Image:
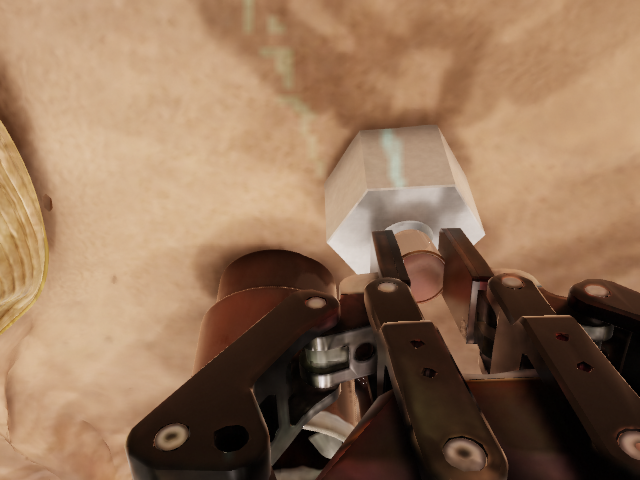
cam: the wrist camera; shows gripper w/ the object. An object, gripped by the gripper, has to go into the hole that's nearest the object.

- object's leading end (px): (407, 251)
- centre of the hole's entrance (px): (405, 239)
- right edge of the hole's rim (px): (433, 234)
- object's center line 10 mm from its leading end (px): (413, 264)
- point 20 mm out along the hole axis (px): (413, 282)
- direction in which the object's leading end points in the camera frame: [-0.03, -0.42, 0.91]
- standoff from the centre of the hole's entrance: 5.8 mm
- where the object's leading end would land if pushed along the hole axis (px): (405, 239)
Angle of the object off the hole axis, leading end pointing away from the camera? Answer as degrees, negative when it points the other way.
22
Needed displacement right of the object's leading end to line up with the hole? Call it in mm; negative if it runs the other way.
0.0
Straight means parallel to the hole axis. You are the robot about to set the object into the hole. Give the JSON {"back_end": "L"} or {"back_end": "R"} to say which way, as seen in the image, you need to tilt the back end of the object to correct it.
{"back_end": "L"}
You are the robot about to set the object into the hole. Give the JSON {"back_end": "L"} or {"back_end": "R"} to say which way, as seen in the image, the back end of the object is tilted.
{"back_end": "R"}
